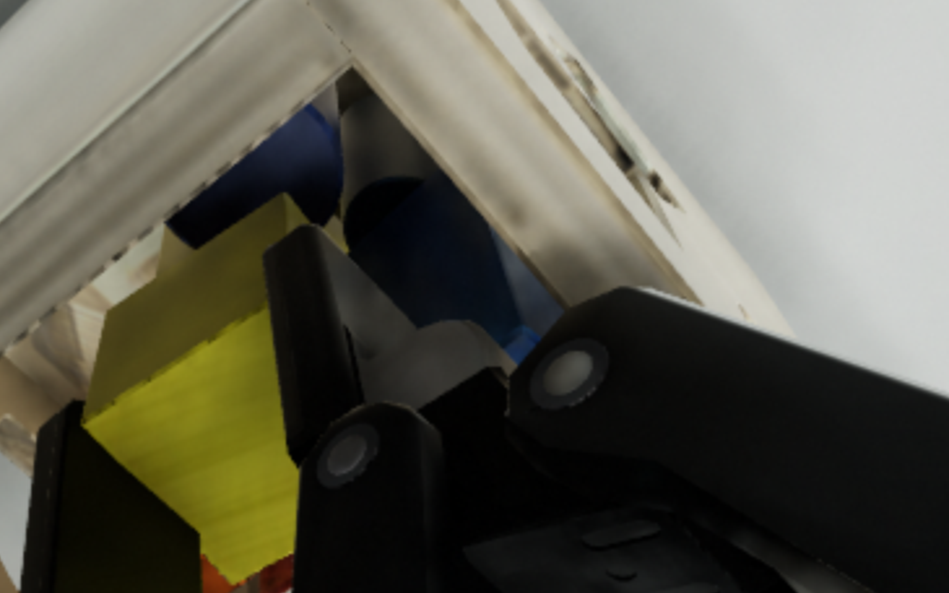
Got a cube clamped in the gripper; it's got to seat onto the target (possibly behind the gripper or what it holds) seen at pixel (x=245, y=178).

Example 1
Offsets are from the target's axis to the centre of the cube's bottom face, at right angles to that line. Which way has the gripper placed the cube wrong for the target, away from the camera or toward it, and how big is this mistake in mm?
Away from the camera, 10 mm.
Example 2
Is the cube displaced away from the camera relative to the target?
Yes
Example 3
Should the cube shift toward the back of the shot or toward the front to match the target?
Toward the front
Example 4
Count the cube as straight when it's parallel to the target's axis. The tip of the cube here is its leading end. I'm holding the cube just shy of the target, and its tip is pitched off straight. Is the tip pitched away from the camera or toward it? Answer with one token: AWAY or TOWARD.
AWAY
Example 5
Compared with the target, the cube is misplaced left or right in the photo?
Right
